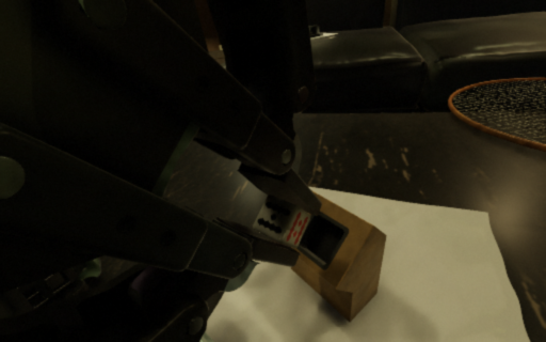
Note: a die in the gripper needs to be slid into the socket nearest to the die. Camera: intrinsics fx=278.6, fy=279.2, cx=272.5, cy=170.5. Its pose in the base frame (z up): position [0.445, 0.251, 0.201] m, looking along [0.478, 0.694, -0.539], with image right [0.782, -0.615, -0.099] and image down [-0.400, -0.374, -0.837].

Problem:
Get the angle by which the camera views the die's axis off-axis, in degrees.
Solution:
29°
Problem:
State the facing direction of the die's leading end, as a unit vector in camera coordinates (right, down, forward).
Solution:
[0.48, 0.39, 0.78]
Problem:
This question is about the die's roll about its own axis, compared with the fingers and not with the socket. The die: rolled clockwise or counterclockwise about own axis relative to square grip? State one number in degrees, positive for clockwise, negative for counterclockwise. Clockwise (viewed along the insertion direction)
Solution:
1
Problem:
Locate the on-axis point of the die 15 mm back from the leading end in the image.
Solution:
(274,216)
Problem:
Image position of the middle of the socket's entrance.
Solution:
(320,238)
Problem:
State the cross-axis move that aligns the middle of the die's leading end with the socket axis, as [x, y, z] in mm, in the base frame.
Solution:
[0.7, -1.3, 0.6]
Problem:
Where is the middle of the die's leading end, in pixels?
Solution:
(290,225)
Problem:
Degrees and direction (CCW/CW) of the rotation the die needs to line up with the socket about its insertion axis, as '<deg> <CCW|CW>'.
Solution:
9 CW
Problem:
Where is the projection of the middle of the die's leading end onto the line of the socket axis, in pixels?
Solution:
(293,225)
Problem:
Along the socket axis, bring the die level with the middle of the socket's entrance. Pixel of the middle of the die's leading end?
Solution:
(317,238)
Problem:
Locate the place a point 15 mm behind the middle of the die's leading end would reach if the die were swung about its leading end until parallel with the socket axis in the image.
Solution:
(270,216)
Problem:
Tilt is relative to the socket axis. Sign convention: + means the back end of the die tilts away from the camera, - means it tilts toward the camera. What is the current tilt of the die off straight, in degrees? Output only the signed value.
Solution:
-6
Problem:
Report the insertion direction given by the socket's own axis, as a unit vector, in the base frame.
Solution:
[0.64, 0.00, -0.77]
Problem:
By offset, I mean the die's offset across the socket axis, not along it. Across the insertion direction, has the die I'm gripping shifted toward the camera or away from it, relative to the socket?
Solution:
It has shifted away from the camera.
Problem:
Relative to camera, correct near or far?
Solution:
Near
